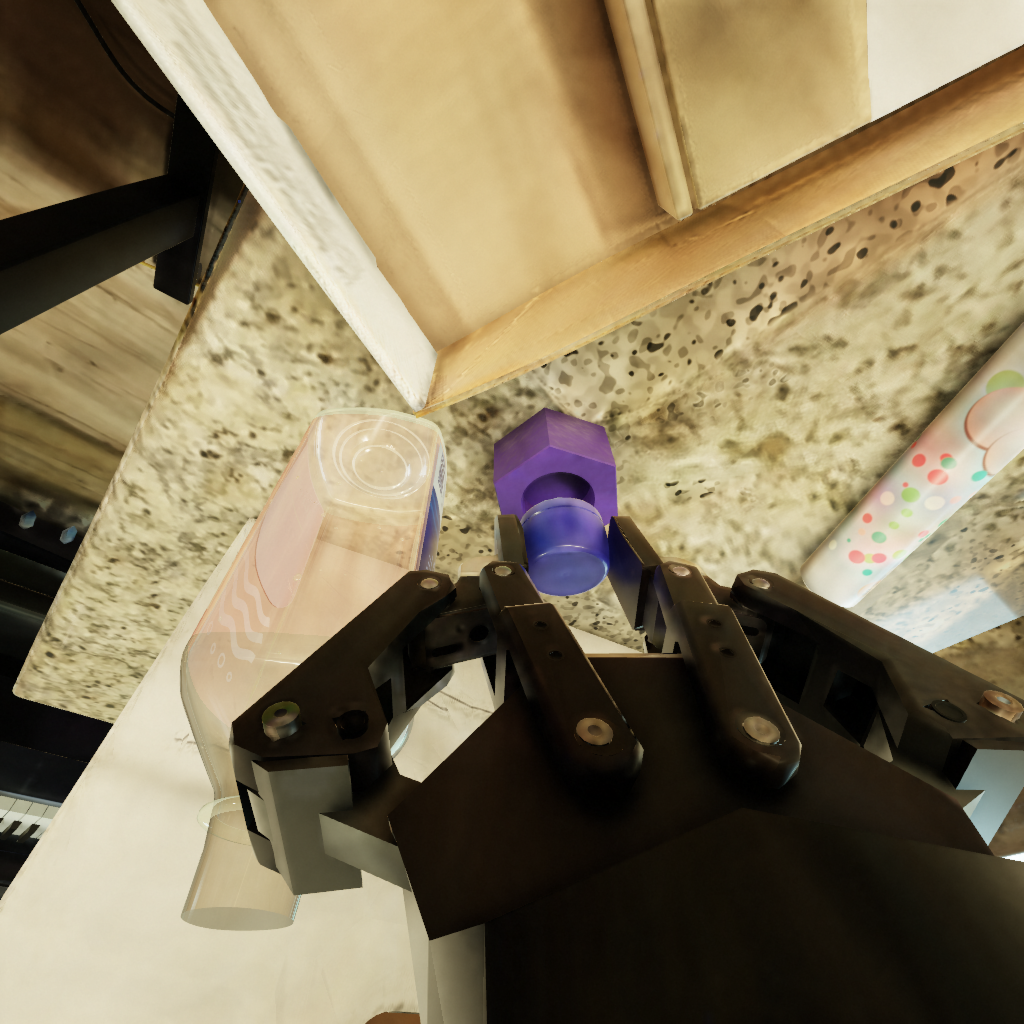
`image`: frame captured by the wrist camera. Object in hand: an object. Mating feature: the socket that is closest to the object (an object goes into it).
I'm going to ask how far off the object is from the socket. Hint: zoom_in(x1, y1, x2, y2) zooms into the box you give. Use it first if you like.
zoom_in(410, 310, 720, 620)
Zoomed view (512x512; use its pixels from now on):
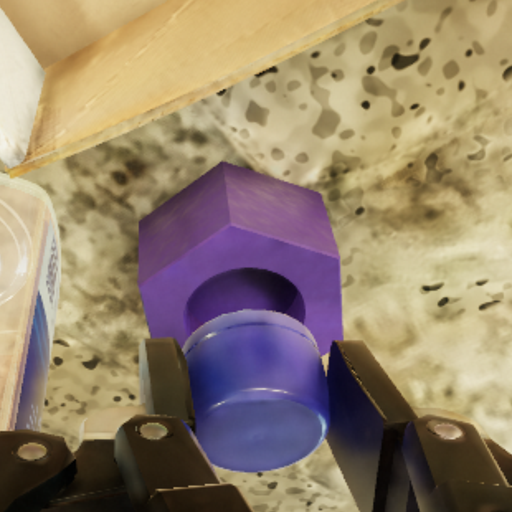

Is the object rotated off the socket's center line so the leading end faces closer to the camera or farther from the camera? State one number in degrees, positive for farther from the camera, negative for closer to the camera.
-7.0

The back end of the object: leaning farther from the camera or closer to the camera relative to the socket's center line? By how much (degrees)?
farther, 7.0°

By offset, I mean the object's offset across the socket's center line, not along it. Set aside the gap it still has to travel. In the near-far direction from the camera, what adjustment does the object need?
Move it farther from the camera.

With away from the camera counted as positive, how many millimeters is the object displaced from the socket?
-20 mm

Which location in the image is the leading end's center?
[247, 355]

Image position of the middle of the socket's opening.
[244, 317]

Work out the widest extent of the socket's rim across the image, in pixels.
123 px

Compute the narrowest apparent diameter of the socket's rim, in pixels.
94 px

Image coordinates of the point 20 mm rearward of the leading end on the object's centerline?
[257, 430]

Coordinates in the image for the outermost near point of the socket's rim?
[237, 268]

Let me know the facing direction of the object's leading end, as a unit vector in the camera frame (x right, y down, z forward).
[-0.04, -0.74, 0.68]

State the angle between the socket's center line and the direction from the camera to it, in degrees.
39.9°

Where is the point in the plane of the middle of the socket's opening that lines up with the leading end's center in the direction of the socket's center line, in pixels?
[234, 258]

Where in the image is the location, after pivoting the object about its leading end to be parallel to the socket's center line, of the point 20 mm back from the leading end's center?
[256, 422]

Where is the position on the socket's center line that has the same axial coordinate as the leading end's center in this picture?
[257, 416]

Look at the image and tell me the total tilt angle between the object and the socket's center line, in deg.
7.0°
